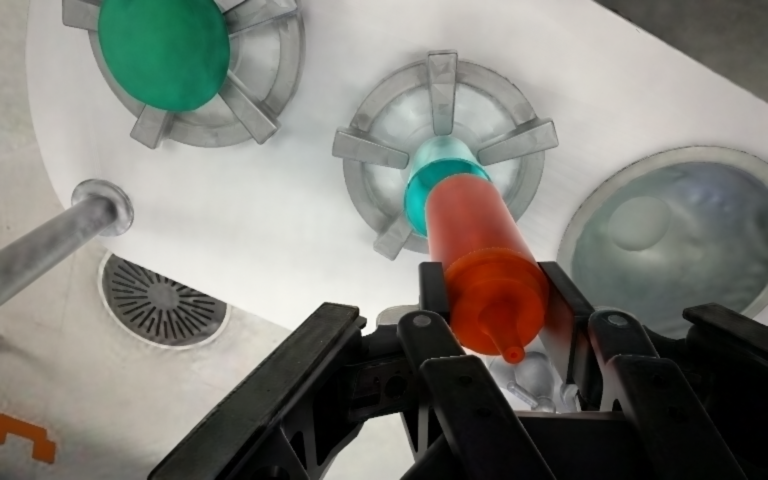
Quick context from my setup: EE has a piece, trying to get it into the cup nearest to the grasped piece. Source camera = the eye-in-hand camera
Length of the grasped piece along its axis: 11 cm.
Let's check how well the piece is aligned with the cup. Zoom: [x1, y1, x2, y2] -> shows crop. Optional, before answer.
[310, 0, 700, 390]
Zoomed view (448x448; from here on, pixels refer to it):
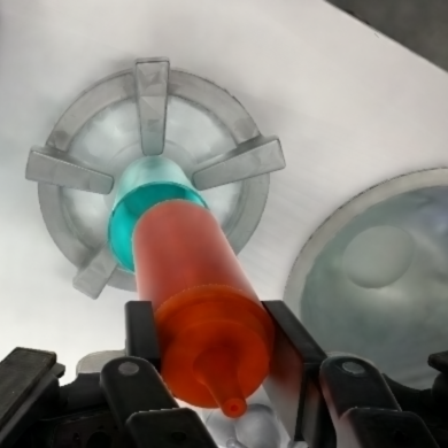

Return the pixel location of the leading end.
(175, 239)

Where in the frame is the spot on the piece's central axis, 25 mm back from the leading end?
(181, 267)

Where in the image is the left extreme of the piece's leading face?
(132, 248)

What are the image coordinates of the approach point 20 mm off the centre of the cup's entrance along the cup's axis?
(163, 249)

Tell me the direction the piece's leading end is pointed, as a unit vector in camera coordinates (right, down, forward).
[0.06, -0.45, 0.89]

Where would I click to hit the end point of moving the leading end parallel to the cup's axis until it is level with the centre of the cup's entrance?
(168, 211)

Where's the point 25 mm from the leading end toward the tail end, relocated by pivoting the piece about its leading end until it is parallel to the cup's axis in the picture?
(181, 265)

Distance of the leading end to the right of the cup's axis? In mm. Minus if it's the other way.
6

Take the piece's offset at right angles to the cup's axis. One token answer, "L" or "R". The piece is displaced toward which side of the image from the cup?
R

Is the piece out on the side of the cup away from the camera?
No

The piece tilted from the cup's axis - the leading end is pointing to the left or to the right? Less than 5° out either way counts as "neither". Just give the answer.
neither

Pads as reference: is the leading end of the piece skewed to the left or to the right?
Right

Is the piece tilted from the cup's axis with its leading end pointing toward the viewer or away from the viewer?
Toward
